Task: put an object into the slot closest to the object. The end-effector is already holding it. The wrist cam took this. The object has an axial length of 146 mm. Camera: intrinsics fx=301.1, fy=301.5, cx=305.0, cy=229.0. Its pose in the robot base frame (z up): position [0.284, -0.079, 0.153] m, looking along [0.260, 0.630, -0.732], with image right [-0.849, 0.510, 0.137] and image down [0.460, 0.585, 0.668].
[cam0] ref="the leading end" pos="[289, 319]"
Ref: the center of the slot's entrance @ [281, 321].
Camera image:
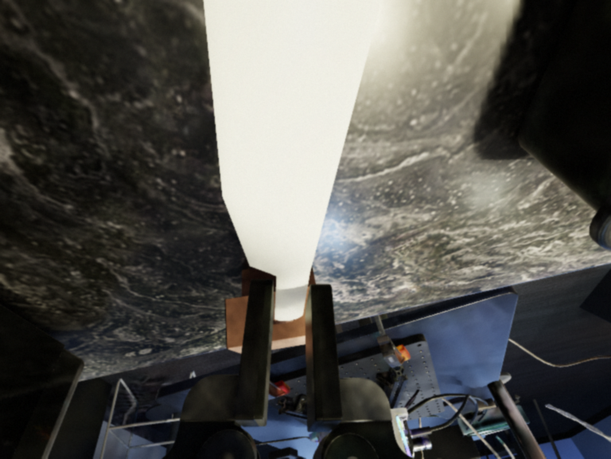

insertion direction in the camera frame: [0.01, 0.44, 0.90]
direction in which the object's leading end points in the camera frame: [-0.04, 0.44, 0.90]
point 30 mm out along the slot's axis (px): [275, 309]

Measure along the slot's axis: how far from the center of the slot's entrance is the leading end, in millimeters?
Hard to tell when looking along the axis: roughly 5 to 22 mm. A look from the side would settle it.
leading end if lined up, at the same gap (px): [278, 316]
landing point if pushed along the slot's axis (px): [290, 324]

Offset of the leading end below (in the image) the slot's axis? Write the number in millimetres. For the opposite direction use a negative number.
1.5

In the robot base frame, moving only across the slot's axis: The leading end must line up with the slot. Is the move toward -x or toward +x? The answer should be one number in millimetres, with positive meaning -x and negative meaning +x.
-3.7

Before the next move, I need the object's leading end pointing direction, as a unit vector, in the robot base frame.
[0.47, 0.80, -0.37]

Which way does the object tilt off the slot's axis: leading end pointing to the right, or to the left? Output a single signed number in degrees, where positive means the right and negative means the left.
-3

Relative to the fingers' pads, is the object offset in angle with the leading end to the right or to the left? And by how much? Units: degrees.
2° right
